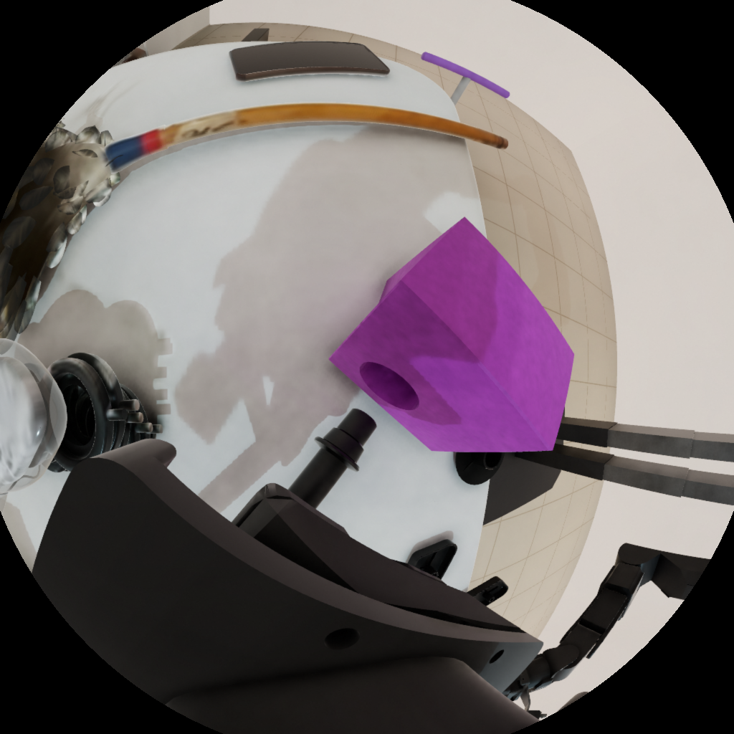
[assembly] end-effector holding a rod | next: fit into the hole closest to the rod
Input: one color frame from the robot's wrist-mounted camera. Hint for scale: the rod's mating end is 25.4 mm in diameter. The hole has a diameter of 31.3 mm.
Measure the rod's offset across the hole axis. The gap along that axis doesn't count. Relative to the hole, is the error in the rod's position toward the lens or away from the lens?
Away from the lens

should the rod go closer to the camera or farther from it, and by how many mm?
closer to the camera, 17 mm
